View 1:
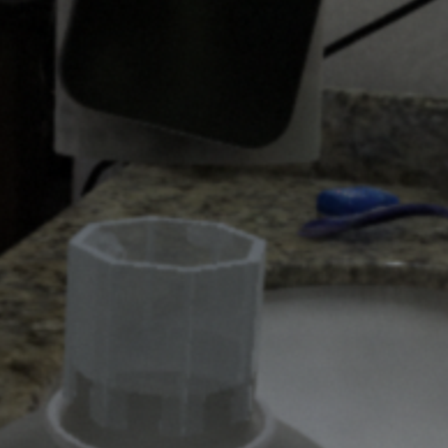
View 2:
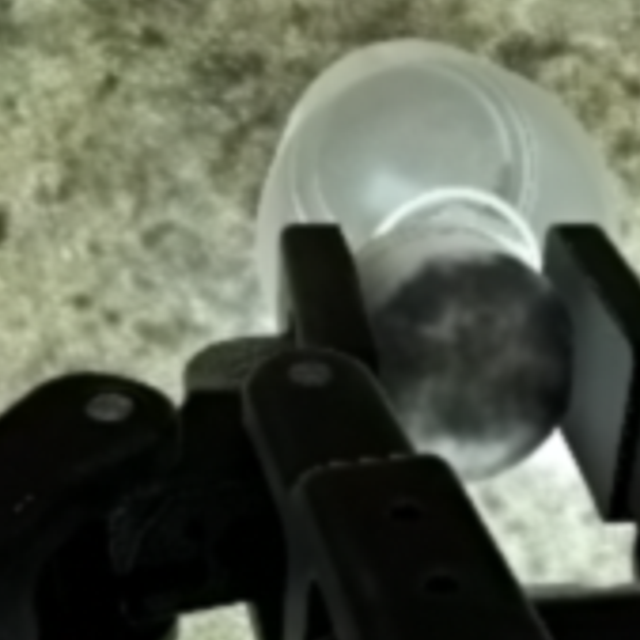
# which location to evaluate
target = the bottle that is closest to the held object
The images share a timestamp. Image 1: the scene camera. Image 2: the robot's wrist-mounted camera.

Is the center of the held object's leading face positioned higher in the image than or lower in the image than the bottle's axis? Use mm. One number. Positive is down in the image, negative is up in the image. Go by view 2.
0
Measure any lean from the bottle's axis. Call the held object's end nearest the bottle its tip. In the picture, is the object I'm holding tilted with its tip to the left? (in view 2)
Yes
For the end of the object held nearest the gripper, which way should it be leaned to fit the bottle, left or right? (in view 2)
left
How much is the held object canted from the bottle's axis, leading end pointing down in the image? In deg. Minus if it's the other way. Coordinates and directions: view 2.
-1
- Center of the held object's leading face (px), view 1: (186, 153)
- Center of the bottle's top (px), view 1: (169, 240)
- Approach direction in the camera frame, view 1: [-0.04, 0.98, 0.20]
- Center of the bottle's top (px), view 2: (465, 307)
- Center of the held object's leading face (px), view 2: (431, 328)
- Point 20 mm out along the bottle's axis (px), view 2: (478, 340)
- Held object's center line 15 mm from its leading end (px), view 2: (453, 357)
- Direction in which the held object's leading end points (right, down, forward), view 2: [0.01, -0.08, 1.00]
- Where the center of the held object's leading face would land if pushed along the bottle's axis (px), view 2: (426, 310)
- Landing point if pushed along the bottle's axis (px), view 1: (182, 253)
